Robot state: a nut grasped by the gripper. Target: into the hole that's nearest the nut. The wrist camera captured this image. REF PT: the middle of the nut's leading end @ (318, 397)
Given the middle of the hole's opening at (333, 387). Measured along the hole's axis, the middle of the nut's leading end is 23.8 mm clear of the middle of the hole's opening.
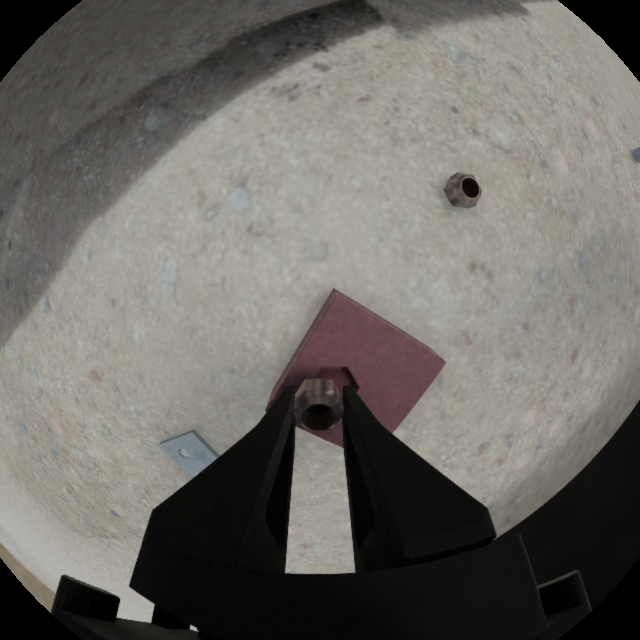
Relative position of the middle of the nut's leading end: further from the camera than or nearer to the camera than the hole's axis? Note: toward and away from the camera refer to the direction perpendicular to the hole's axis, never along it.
nearer

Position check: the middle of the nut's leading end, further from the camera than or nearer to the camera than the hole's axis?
nearer

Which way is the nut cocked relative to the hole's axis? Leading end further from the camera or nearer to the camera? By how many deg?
1° nearer
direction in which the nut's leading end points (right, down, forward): [-0.01, -0.25, 0.97]
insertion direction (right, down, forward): [0.00, -0.23, 0.97]
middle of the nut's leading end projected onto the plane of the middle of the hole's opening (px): (318, 374)
